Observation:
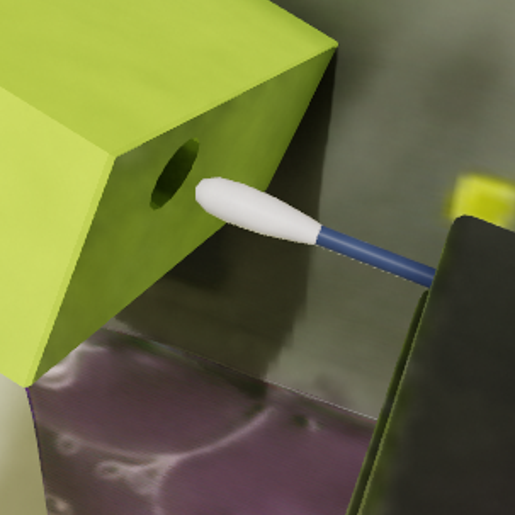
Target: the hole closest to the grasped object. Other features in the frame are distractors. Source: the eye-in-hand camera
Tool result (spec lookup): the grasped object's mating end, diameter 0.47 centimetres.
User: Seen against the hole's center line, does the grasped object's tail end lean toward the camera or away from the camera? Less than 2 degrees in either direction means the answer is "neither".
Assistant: neither
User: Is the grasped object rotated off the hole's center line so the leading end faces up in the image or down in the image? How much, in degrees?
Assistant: Down, 10.6 degrees
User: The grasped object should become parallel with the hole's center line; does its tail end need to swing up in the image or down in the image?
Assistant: Down
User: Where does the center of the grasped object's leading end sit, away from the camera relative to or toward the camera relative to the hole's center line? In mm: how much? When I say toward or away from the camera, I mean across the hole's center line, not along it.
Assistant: Toward, 5 mm
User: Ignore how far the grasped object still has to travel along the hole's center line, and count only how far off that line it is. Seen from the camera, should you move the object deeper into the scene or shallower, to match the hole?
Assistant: Deeper
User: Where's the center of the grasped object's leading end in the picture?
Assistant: (195, 187)
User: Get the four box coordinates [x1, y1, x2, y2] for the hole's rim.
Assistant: [150, 138, 199, 209]
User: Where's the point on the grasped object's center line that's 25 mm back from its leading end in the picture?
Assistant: (401, 266)
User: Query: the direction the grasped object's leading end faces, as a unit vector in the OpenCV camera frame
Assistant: [-0.93, -0.36, 0.03]
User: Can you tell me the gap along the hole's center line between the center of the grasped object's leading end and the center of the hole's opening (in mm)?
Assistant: 4 mm
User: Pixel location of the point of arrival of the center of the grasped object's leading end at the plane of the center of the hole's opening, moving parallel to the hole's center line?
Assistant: (162, 167)
